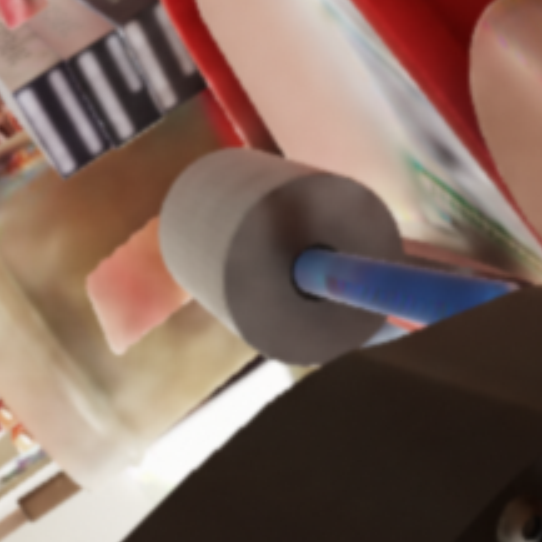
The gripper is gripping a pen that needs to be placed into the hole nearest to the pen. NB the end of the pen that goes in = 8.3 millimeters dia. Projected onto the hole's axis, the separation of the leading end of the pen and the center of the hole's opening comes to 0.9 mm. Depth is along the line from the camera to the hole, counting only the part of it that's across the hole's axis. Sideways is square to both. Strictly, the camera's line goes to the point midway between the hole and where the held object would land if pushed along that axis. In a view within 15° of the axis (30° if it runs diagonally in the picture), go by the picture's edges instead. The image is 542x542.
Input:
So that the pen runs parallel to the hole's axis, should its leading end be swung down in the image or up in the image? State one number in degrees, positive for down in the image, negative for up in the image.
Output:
-8

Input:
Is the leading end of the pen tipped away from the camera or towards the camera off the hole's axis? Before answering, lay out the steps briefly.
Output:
Leading end at (306,269)
30 mm back along its center line: (404,291)
If it were straight, that would be at (382,310)
The difference has a component of 11.2 px away from the camera
At about 5.51 px/mm, that's 11.2 / 5.51 = 2.0 mm
Its rear end leans asin(2.0 / 30) = 4° that way, so its leading end points towards the camera
So: Towards

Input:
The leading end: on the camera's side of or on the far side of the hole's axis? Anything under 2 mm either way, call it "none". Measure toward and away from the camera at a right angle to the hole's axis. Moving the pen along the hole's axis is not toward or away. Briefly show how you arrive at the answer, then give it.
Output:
Leading end at (306,269), hole at (317,272)
Gap along the axis ≈ 0.9 mm
Pushed straight in, it lands at (304,267)
Its miss has a component of 13.8 px towards the camera
Scale that way ≈ 4.9 px/mm
Offset = 13.8 / 4.9 = 2.8 mm
So: Camera's side
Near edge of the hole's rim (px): (294,259)
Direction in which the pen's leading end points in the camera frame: [-0.57, -0.01, 0.82]
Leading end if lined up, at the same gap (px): (319,273)
